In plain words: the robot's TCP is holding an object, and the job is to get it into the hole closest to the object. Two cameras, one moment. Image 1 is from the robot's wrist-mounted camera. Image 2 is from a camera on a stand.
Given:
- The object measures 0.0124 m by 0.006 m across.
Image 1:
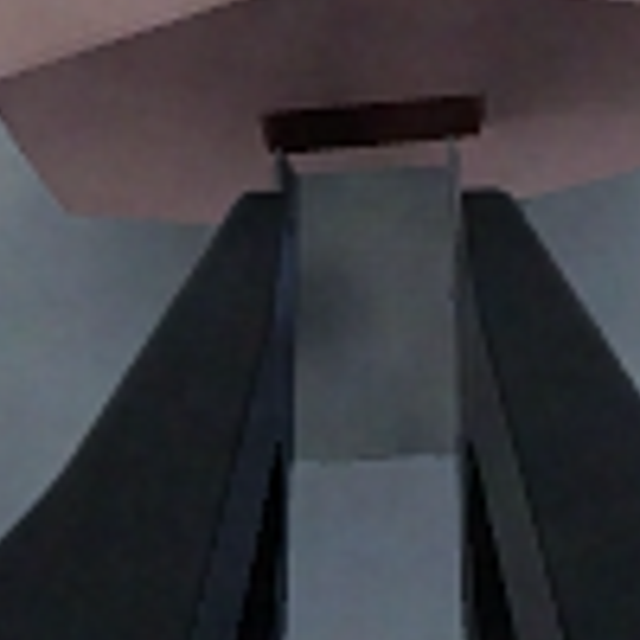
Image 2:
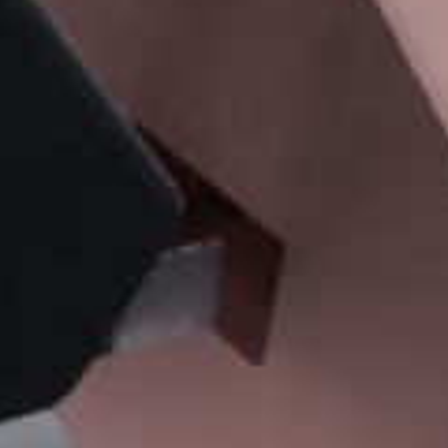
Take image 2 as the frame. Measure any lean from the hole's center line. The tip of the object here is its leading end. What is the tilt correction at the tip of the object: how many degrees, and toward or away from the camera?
2° away from the camera
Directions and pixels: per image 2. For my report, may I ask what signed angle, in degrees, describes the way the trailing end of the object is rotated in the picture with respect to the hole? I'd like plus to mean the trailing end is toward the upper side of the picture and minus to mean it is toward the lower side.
+3°
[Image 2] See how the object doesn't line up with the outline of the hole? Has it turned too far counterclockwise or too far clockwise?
counterclockwise
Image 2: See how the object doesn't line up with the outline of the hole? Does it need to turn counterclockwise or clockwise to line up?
clockwise
